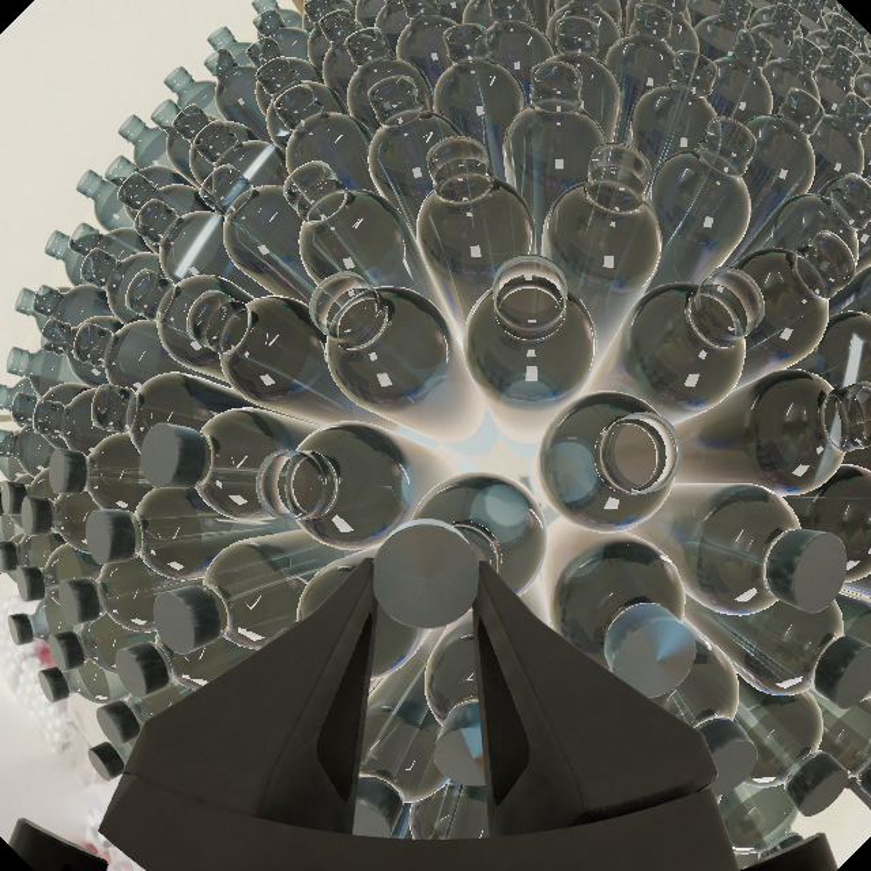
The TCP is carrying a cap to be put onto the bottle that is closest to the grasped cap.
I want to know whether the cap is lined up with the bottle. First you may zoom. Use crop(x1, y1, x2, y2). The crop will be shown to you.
crop(330, 460, 540, 670)
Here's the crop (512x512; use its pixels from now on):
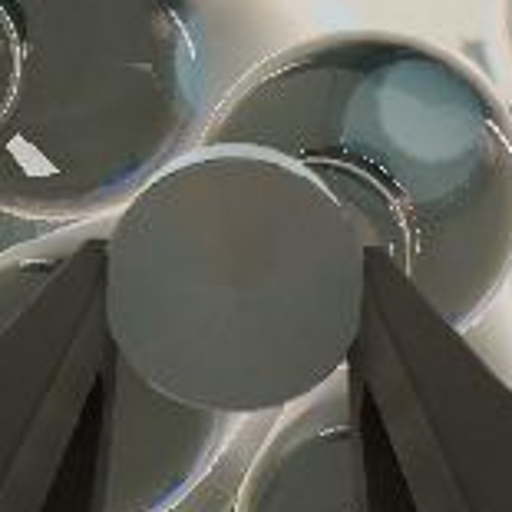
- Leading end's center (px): (235, 258)
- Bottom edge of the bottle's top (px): (303, 359)
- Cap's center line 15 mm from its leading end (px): (234, 286)
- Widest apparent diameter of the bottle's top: 194 px
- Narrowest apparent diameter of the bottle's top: 186 px
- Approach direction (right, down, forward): [0.22, 0.11, 0.97]
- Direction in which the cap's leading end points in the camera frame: [-0.02, 0.12, 0.99]
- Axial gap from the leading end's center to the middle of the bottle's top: 6 mm
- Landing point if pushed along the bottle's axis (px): (246, 248)
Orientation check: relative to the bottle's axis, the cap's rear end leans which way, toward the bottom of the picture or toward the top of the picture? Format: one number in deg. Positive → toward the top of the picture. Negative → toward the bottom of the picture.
0
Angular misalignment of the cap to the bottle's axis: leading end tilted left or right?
Left
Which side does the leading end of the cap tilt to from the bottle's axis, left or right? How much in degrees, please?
Left, 13 degrees
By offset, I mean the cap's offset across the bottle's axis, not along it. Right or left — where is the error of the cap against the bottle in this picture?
Left
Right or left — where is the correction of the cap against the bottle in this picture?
Right
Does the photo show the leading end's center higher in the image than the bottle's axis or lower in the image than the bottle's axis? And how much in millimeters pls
Higher, 2 mm
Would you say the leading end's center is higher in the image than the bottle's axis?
Yes
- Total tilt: 13 degrees
